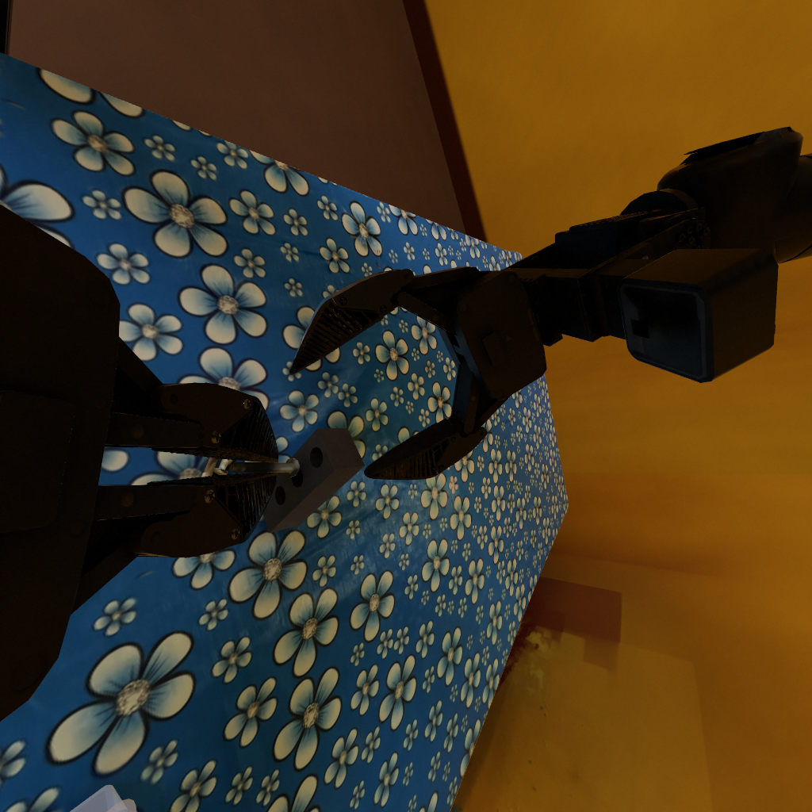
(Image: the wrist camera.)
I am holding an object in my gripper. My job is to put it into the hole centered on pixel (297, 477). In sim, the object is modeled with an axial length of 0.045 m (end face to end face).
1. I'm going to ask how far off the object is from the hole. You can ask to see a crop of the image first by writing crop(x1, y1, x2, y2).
crop(200, 410, 340, 550)
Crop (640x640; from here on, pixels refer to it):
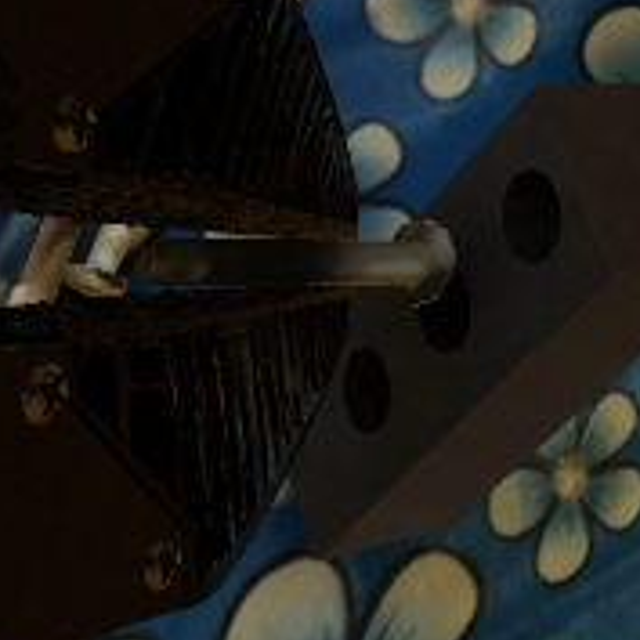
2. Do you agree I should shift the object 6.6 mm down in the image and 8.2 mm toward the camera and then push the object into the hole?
Not yet. That move goes the wrong way. Tilt the object's rear end 4.3° down in the image and 14.0° away from the camera, pivoting on its leading end. Shift the object 6.6 mm down in the image and 8.2 mm away from the camera. Then push it straight in.
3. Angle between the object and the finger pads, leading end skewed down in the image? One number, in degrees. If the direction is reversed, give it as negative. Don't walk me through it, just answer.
-0.3
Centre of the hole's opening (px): (444, 307)
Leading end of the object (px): (433, 262)
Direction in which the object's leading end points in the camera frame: [0.42, 0.16, 0.89]
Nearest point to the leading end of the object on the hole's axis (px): (403, 313)
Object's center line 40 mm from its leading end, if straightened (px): (135, 295)
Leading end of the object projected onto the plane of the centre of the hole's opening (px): (474, 257)
